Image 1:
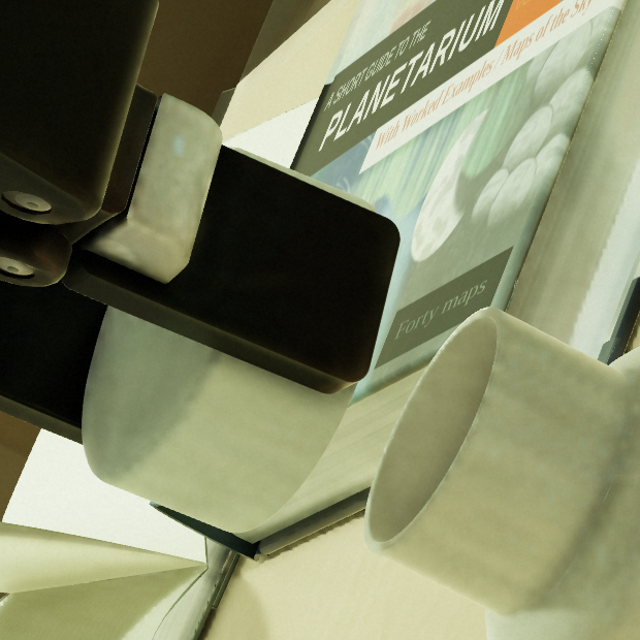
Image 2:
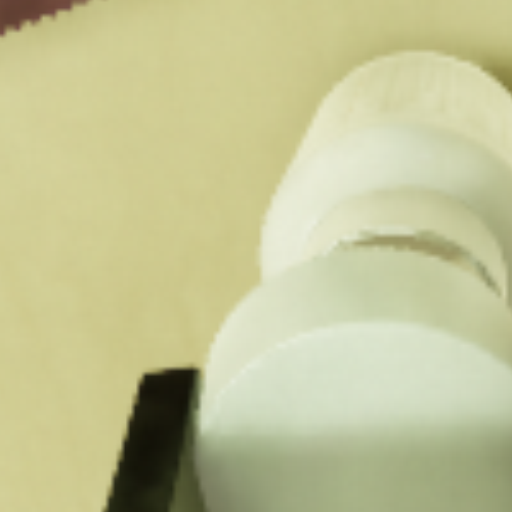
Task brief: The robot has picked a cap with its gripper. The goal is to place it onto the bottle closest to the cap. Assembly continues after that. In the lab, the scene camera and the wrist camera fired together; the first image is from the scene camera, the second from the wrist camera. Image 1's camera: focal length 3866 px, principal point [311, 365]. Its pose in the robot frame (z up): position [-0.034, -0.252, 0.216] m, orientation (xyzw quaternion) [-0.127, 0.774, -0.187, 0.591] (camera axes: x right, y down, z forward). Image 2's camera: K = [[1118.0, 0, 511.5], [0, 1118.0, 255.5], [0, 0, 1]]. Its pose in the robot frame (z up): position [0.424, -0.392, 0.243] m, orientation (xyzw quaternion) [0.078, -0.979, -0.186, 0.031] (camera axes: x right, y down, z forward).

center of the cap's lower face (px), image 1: [294, 365]
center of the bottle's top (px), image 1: [431, 428]
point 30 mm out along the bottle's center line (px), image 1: [220, 321]
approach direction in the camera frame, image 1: [0.87, 0.44, 0.23]
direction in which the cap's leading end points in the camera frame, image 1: [0.86, 0.35, 0.36]
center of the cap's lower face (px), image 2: [372, 390]
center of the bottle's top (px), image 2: [396, 330]
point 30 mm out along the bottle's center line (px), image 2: [381, 432]
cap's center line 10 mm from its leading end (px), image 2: [374, 435]
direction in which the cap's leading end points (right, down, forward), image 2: [-0.14, -0.47, 0.87]
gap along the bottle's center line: 18.7 mm
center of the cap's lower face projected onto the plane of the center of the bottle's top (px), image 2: [382, 331]
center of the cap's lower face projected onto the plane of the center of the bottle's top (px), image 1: [424, 431]

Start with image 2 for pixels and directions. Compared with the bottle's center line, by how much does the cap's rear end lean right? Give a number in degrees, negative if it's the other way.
7

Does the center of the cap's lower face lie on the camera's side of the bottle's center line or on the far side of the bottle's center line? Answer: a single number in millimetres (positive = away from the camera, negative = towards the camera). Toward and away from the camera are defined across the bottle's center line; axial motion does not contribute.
0.4

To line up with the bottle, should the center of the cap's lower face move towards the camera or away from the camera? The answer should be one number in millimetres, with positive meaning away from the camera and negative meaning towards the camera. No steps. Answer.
-0.4

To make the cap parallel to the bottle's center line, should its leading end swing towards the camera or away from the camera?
away

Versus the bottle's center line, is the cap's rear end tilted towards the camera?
no

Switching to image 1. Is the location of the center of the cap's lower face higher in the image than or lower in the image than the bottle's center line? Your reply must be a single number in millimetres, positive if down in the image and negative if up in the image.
0.7

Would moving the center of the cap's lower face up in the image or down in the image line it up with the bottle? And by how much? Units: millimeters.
0.7 mm up
